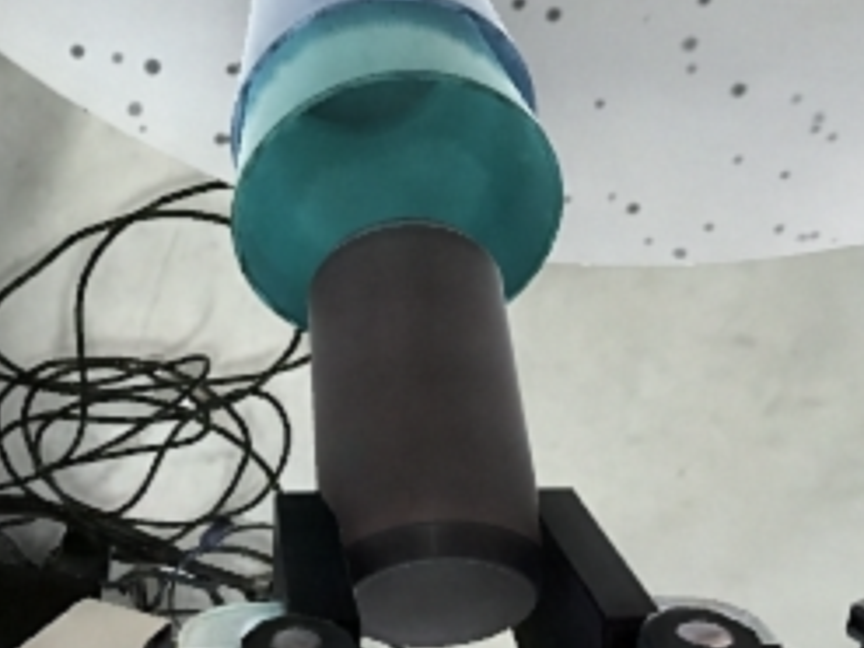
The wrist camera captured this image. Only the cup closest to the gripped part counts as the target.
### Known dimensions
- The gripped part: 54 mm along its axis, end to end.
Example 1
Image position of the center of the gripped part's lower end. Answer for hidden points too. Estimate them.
(401, 274)
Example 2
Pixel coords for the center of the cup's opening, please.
(396, 221)
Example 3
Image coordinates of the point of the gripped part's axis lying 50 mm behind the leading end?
(434, 577)
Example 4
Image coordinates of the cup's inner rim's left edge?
(243, 253)
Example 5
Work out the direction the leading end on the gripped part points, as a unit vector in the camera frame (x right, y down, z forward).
[0.00, -0.80, 0.60]
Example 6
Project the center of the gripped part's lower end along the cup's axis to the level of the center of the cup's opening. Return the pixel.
(398, 257)
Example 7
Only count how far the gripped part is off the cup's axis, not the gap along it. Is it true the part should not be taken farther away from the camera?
Yes
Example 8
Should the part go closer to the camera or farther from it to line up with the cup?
Closer
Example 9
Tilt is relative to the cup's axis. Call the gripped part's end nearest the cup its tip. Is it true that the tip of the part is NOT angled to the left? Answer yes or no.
yes
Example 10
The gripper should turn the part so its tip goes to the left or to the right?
So the tip goes to the left.
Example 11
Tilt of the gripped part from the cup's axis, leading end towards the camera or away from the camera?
Towards
